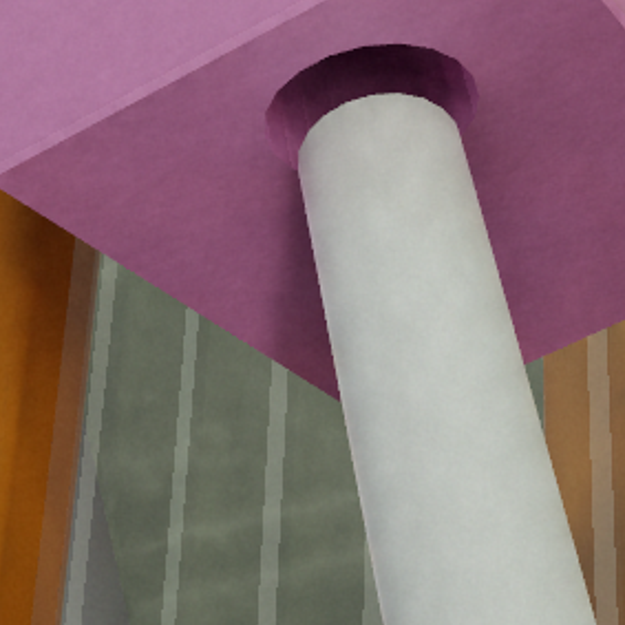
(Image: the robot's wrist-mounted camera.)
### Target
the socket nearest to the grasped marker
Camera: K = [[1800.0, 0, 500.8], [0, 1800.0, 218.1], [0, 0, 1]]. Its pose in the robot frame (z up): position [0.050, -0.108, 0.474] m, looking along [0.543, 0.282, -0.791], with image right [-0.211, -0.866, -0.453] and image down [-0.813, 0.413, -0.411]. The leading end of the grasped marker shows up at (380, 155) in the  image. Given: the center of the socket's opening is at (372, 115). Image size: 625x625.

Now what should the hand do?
Tilt the grasped marker's tail end 9° away from the viewer, pivoting on its leading end. Shift the grasped marker 1.6 mm toward the viewer. Then guide it straight in.
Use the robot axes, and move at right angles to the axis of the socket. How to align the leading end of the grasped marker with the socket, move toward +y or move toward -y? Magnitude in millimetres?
0.7 mm -y
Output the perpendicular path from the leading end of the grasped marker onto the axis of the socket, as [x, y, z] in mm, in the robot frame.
[0.0, -0.7, 1.4]
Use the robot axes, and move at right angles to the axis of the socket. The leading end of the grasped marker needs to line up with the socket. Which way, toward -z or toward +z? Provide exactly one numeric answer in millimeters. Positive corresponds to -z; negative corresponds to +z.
-1.4
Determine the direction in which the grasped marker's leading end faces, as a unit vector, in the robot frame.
[0.99, 0.07, -0.14]
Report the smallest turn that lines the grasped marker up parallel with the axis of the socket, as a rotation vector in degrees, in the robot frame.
[0, -8, -4]
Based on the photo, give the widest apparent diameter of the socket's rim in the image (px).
217
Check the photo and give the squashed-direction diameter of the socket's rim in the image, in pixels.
131
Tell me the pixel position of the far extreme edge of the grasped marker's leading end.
(392, 210)
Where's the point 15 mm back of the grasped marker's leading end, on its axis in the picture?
(426, 352)
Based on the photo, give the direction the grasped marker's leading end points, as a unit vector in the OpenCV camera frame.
[-0.21, -0.71, 0.67]
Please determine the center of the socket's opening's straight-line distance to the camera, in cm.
10.4 cm
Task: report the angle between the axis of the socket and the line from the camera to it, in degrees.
53
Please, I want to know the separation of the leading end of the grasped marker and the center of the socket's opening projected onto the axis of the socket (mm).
1.7
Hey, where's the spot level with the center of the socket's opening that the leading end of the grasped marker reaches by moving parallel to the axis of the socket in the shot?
(374, 131)
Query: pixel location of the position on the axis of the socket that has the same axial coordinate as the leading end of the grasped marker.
(377, 138)
